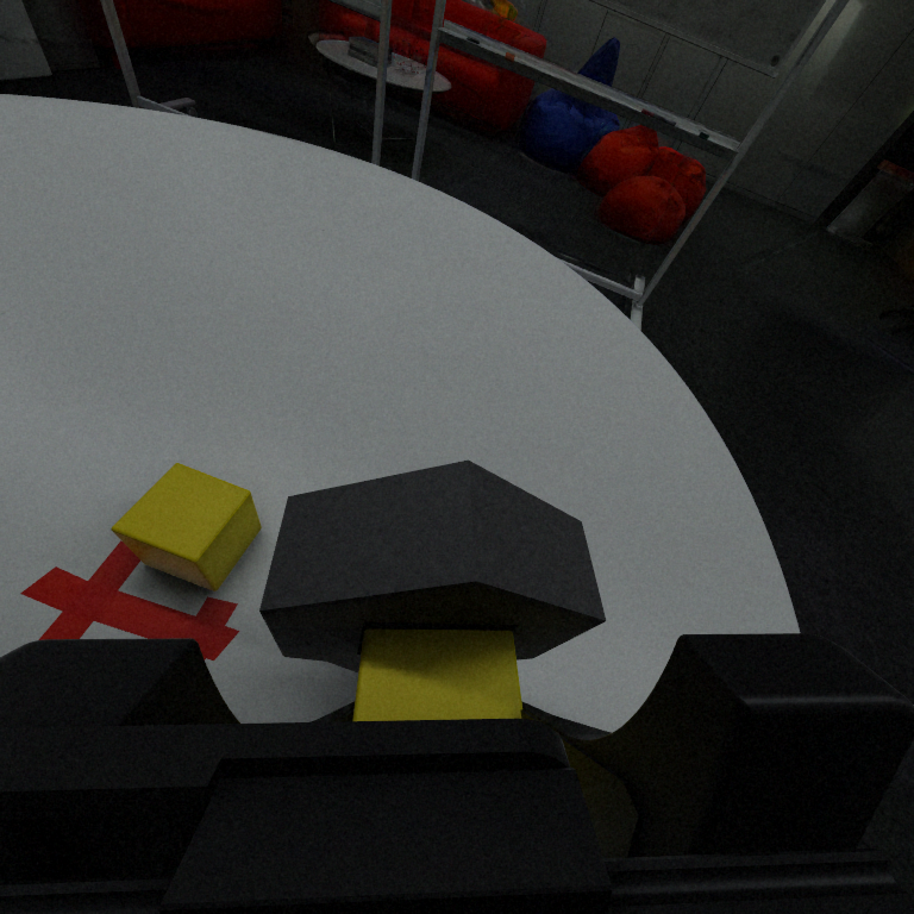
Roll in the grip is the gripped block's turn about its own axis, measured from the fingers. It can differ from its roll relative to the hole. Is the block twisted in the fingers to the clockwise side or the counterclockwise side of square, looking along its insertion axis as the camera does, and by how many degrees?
the clockwise side, 6 degrees
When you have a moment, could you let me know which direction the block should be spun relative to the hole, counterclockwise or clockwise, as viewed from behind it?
Clockwise
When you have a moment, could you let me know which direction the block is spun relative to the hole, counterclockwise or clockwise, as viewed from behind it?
Counterclockwise
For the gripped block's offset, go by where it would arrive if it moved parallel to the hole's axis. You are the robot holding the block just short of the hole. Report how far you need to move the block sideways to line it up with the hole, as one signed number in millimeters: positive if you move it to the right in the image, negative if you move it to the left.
-0.9 mm
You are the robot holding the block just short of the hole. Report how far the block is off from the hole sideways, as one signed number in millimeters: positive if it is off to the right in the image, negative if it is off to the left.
+0.9 mm
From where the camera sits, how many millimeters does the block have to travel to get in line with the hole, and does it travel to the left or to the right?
0.9 mm, to the left
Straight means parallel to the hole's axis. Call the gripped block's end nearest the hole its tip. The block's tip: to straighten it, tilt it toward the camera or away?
Toward, by 8°.
